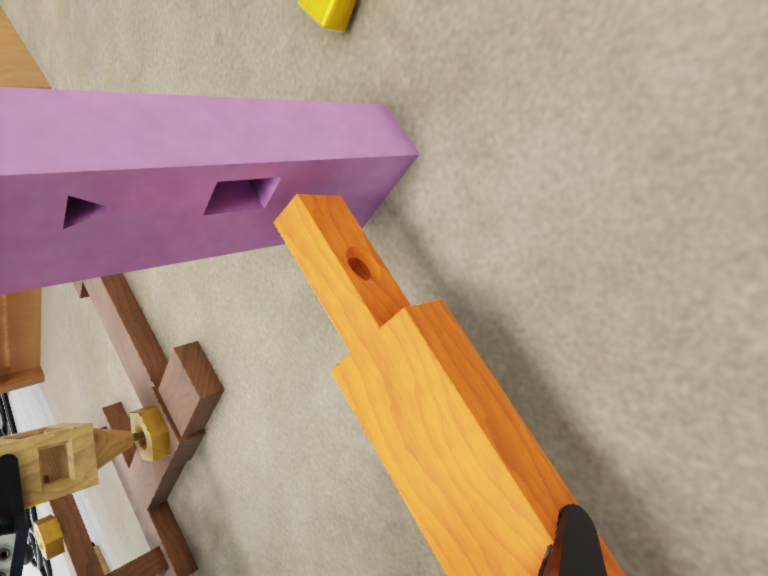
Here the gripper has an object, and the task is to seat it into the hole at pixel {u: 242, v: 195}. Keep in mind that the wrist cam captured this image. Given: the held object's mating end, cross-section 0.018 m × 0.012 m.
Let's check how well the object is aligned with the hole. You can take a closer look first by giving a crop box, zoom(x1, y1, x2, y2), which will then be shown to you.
zoom(150, 90, 460, 400)
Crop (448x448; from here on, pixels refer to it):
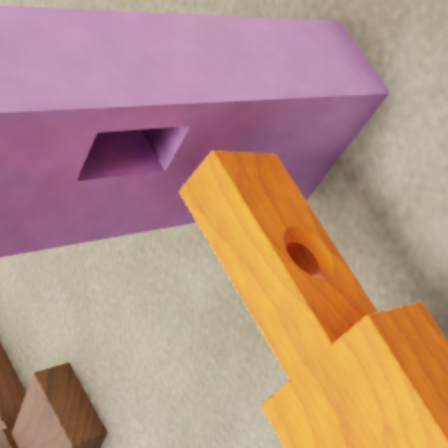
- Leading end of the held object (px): (227,171)
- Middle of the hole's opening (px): (134,153)
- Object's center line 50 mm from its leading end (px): (362,390)
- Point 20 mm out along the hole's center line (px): (183,240)
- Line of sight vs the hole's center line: 58 degrees
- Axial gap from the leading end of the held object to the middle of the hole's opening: 7.1 mm
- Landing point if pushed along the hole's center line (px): (211,143)
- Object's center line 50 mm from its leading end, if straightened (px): (360,391)
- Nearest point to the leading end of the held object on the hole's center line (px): (151,183)
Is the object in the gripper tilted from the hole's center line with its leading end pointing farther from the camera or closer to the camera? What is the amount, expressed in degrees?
0 degrees
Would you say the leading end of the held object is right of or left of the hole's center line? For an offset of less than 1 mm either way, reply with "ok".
Right
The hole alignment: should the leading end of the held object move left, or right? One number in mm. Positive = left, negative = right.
13.4
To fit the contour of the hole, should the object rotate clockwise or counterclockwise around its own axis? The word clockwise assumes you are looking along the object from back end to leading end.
Counterclockwise
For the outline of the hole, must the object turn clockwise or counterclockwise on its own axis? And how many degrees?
Counterclockwise, 11 degrees
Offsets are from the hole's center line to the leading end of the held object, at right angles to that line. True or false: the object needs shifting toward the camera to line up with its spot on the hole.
True
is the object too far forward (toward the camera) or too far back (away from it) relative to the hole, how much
too far back, 10.2 mm
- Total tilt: 1 degree
